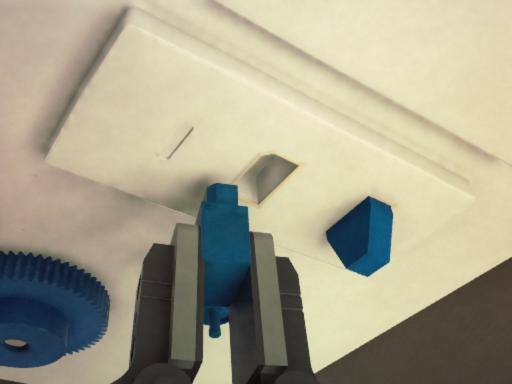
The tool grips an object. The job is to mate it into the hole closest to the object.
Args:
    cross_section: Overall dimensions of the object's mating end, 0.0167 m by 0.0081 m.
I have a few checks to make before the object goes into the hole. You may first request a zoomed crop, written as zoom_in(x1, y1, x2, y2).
zoom_in(70, 100, 310, 340)
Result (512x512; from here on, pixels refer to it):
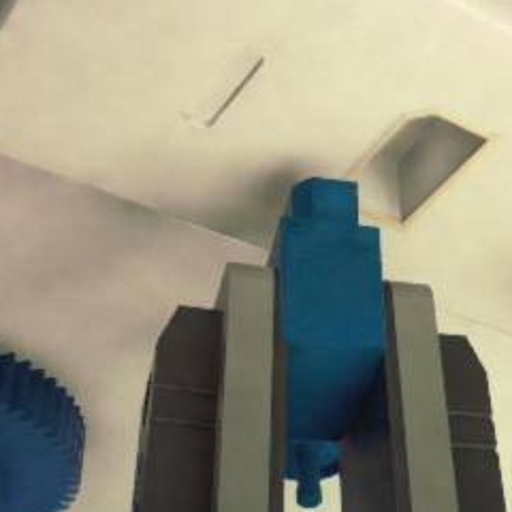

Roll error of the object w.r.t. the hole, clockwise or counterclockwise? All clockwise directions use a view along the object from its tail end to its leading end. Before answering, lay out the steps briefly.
Across its leading end, its midline runs from (282, 216) to (342, 223)
Matched to the hole, that would run from (286, 209) to (338, 229)
So it's rolled about 19° counterclockwise
=> Counterclockwise

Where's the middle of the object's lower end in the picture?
(312, 219)

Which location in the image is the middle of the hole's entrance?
(409, 170)

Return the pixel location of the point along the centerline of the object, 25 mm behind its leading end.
(315, 386)

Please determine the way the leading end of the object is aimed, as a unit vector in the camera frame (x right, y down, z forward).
[-0.05, -0.76, 0.65]

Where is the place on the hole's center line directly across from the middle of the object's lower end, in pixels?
(412, 208)

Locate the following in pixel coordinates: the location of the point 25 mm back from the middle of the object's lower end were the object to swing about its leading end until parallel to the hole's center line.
(317, 386)

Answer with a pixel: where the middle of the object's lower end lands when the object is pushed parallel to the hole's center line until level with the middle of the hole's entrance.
(311, 181)
